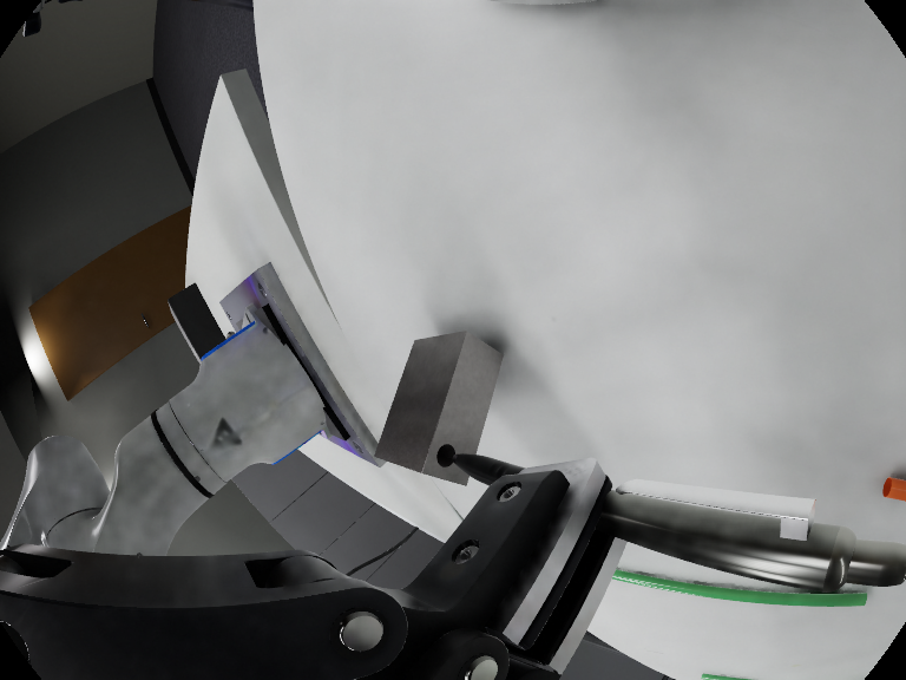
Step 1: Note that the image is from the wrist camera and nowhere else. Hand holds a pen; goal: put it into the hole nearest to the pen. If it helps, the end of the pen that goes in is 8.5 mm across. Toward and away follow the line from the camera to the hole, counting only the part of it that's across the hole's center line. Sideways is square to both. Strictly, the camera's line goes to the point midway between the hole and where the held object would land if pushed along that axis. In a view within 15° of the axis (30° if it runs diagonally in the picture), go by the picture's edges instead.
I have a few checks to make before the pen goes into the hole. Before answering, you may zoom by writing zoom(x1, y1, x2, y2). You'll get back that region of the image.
zoom(420, 400, 540, 520)
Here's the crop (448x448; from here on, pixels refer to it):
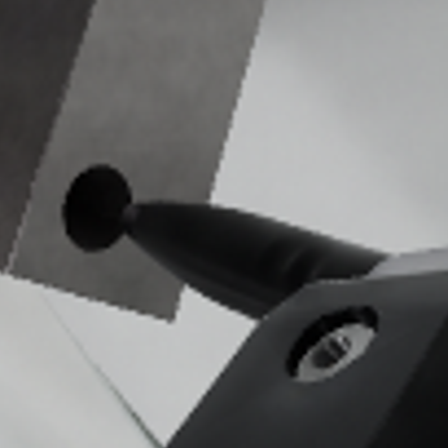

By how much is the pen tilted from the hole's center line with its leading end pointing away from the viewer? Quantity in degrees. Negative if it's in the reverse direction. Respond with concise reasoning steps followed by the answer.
Leading end at (134, 219)
30 mm back along its center line: (271, 272)
If it were straight, that would be at (355, 266)
The difference has a component of 68.2 px toward the viewer
At about 7.77 px/mm, that's 68.2 / 7.77 = 8.8 mm
Its rear end leans asin(8.8 / 30) = 17° that way, so its leading end points away from the viewer
Answer: 17

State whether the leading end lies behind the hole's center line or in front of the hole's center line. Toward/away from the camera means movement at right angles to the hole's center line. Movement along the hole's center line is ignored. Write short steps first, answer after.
Leading end at (134, 219), hole at (98, 208)
Gap along the axis ≈ 8.5 mm
Pushed straight in, it lands at (84, 207)
Its miss has a component of 13.8 px toward the viewer
Scale that way ≈ 7.21 px/mm
Offset = 13.8 / 7.21 = 1.9 mm
Answer: in front

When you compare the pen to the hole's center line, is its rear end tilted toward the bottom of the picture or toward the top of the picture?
down

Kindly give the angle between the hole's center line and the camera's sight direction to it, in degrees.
39°

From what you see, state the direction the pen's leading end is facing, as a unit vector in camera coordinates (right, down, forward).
[-0.37, 0.15, 0.92]

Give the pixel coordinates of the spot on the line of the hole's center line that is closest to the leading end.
(148, 220)
